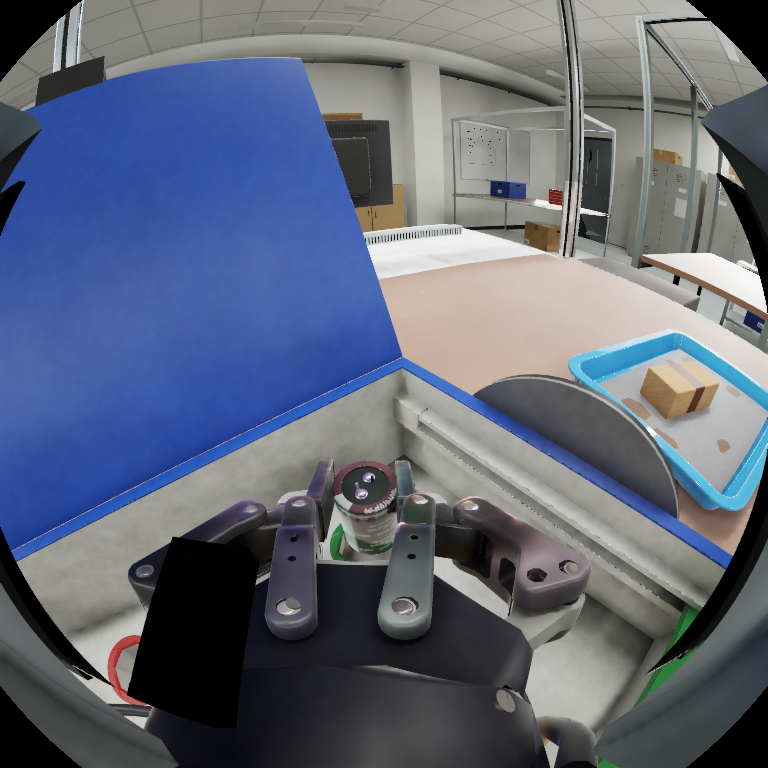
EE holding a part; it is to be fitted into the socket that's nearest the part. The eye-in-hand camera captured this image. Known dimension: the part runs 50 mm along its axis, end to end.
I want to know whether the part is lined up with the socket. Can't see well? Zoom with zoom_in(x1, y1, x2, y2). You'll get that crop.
zoom_in(290, 460, 430, 600)
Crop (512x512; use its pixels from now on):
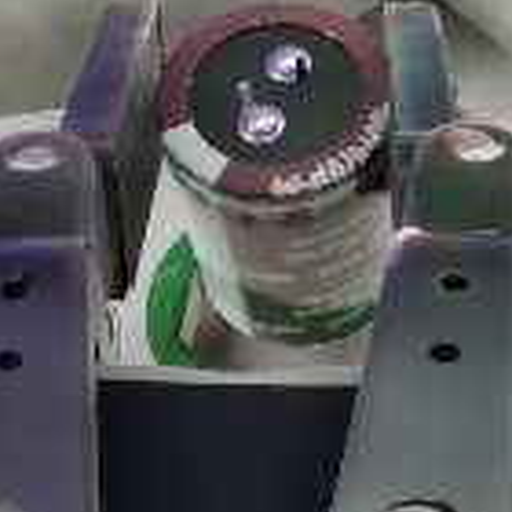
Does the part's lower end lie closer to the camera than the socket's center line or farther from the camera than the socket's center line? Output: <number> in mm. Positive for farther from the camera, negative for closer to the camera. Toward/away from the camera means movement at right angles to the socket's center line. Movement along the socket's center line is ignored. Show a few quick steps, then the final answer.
Lower end at (302, 262), socket at (285, 305)
Gap along the axis ≈ 6.4 mm
Pushed straight in, it lands at (305, 282)
Its miss has a component of 19.7 px farther from the camera
Scale that way ≈ 5.44 px/mm
Offset = 19.7 / 5.44 = 3.6 mm
Answer: 3.6
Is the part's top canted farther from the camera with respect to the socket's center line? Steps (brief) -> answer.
Lower end at (302, 262)
50 mm back along its center line: (271, 72)
If it were straight, that would be at (270, 60)
The difference has a component of 12.3 px closer to the camera
At about 6.25 px/mm, that's 12.3 / 6.25 = 2.0 mm
Its top leans asin(2.0 / 50) = 2° that way, so its lower end points farther from the camera
Answer: no
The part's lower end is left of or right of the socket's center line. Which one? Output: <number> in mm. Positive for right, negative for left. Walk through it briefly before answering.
Lower end at (302, 262), socket at (285, 305)
Gap along the axis ≈ 6.4 mm
Pushed straight in, it lands at (305, 282)
Its miss has a component of 24.4 px right
Scale that way ≈ 6.42 px/mm
Offset = 24.4 / 6.42 = 3.8 mm
Answer: 3.8
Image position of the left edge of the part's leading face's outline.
(204, 278)
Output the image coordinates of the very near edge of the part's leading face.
(318, 349)
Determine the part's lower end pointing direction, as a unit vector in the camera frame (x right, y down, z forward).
[0.05, 0.80, 0.60]
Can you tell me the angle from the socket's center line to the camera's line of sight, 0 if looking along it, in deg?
29
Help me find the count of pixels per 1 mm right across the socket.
6.5
